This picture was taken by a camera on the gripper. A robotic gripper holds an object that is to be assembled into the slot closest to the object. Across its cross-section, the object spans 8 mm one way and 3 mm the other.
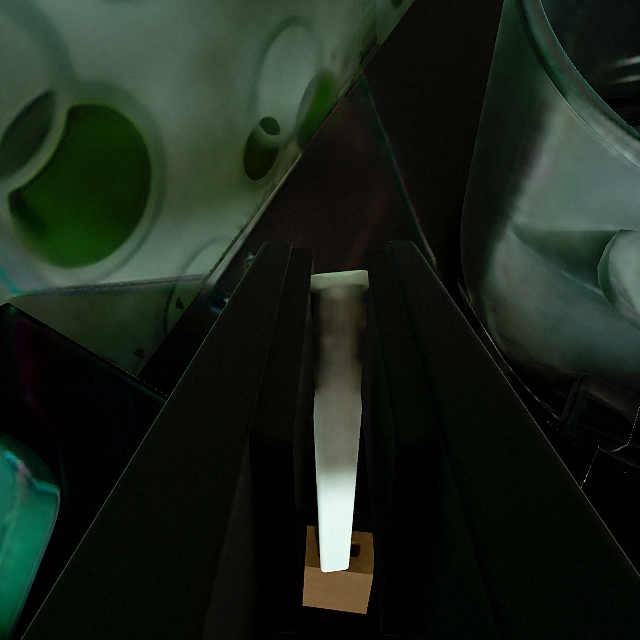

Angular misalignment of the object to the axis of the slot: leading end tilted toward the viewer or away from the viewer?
Away
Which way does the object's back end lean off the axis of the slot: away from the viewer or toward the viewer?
Toward
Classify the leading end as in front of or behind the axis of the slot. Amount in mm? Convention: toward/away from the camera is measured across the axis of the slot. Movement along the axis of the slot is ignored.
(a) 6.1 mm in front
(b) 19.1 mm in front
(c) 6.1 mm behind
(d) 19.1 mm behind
a
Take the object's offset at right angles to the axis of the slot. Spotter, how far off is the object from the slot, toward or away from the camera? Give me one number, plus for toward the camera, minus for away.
+6.1 mm
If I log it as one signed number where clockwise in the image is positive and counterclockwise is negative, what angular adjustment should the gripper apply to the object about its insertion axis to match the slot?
14°
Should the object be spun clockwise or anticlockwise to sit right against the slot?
clockwise
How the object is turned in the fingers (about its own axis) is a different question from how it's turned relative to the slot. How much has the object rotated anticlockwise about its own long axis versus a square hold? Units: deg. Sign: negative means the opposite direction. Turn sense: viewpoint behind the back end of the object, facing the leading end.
8
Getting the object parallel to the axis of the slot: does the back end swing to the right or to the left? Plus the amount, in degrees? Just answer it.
1 degree right
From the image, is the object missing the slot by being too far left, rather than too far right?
Yes
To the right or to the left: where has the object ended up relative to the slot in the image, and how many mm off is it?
To the left, 2.4 mm
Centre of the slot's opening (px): (344, 548)
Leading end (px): (334, 565)
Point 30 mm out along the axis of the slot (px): (348, 495)
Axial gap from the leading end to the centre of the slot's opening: 2.4 mm
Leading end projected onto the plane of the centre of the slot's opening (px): (334, 568)
